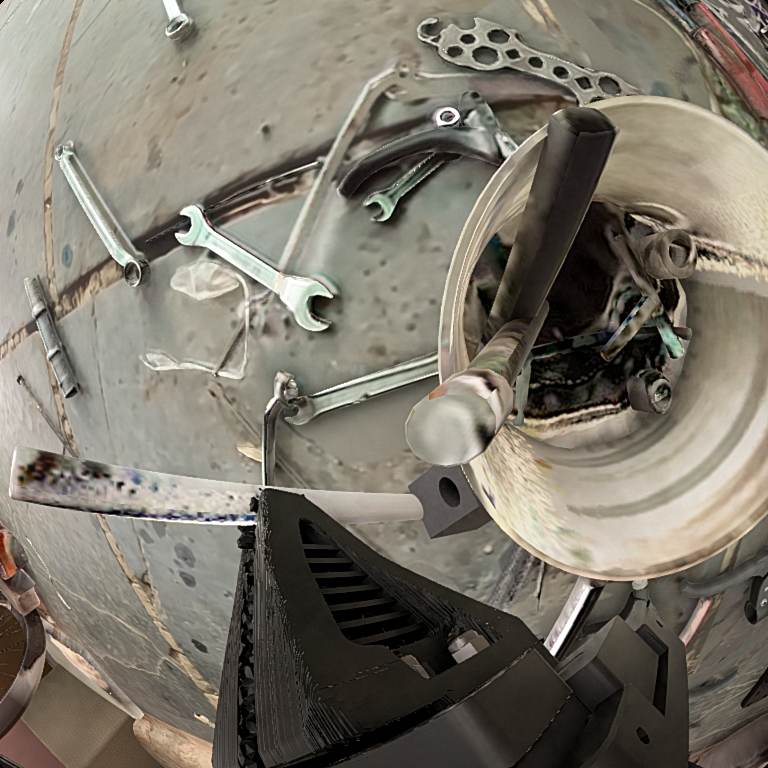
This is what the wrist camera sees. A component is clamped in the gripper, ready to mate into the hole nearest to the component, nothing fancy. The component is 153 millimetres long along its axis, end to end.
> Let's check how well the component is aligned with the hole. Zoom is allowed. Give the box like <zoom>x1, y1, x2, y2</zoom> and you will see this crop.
<zoom>320, 390, 500, 570</zoom>
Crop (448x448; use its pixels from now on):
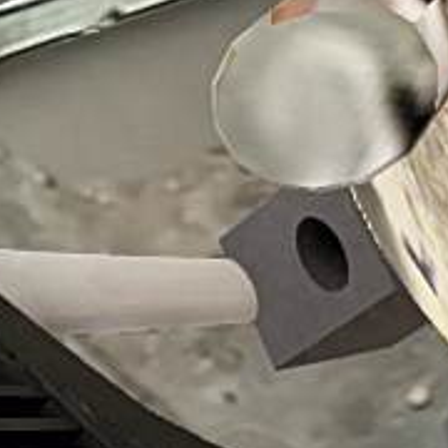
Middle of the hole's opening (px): [321, 254]
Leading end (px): [239, 290]
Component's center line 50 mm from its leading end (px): [51, 292]
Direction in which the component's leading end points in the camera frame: [0.60, 0.25, 0.76]
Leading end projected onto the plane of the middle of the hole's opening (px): [308, 283]
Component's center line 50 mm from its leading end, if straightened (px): [12, 302]

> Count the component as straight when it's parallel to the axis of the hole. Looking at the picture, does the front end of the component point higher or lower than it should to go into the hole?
lower

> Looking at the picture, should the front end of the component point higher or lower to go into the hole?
higher

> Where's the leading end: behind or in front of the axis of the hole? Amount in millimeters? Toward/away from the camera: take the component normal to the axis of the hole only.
Behind, 3.9 mm

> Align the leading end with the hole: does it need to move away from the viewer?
No

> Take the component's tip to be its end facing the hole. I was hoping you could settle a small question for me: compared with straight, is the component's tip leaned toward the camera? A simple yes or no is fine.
No

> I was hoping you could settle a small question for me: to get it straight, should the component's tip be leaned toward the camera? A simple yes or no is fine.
Yes
